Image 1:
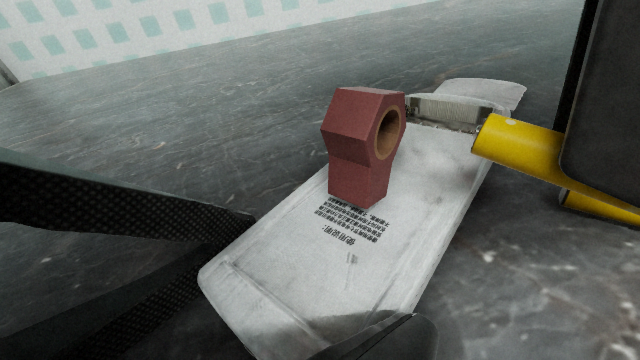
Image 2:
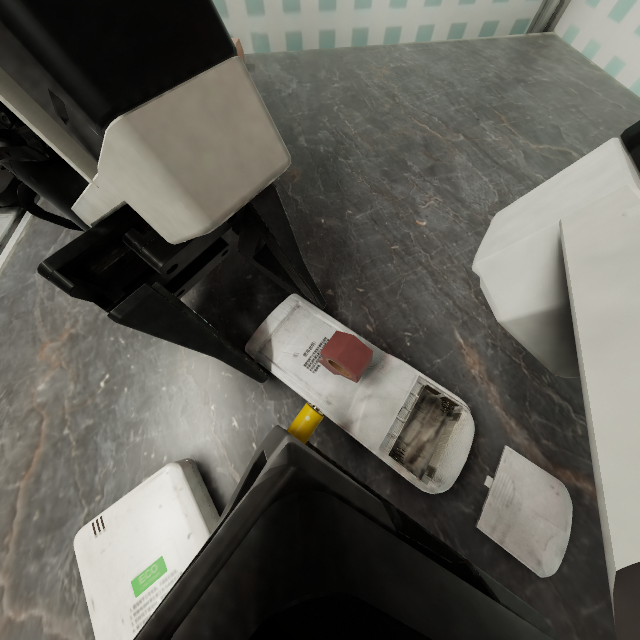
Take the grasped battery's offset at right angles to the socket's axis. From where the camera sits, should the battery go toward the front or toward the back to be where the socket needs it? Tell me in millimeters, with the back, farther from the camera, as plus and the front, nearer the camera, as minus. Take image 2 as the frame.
+4.3 mm
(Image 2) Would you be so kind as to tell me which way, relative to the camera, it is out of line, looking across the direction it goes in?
Toward the camera
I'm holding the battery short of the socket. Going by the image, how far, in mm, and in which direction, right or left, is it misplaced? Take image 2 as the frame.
2.0 mm, right
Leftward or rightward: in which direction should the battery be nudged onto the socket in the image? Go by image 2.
Leftward
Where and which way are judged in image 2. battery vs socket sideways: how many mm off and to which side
2.0 mm, right
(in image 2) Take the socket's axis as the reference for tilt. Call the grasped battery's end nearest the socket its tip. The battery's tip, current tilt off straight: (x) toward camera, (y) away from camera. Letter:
x
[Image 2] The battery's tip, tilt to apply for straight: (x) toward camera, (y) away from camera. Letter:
y
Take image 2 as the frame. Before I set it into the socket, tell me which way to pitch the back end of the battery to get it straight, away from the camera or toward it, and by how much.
Toward the camera by 9°
